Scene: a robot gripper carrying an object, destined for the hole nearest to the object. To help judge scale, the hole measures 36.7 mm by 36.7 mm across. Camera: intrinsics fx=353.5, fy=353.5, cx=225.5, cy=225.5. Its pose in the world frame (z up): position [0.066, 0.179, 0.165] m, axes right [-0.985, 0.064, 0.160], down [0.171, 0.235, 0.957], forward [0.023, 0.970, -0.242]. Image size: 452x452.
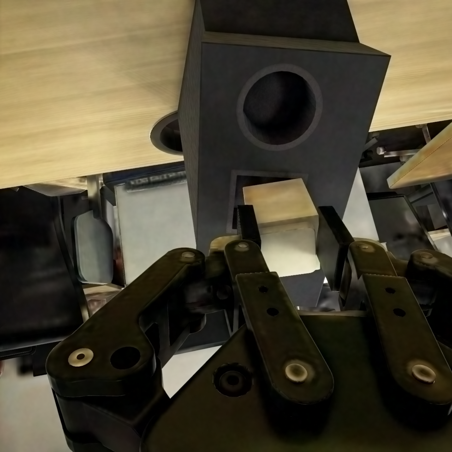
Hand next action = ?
Roll the object 13° clockwise, as seen from its tail end. Move the object 4.9 mm left and 3.1 mm away from the camera. Then guide it straight in.
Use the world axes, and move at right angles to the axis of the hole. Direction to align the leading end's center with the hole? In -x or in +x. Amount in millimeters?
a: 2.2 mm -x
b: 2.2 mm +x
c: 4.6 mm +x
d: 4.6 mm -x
c
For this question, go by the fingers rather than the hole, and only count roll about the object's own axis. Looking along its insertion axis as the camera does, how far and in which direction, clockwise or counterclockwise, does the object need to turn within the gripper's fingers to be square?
It needs to turn 10° clockwise in the fingers.
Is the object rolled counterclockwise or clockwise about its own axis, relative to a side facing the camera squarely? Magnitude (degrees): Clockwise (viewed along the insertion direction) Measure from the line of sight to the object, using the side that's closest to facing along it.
8° clockwise
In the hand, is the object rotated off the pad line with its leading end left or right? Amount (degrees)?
1° left
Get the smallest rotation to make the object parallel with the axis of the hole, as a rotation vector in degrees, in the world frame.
[-1, 1, 1]
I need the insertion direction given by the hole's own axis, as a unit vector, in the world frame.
[-0.07, 0.67, -0.74]
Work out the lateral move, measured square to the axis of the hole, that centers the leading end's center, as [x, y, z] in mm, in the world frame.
[4.6, 2.8, 2.1]
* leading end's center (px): (274, 207)
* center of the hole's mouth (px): (265, 205)
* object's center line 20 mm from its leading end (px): (279, 227)
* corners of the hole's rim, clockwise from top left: (236, 175), (301, 178), (290, 232), (231, 229)
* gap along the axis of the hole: 10.0 mm
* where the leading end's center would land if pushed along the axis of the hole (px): (272, 198)
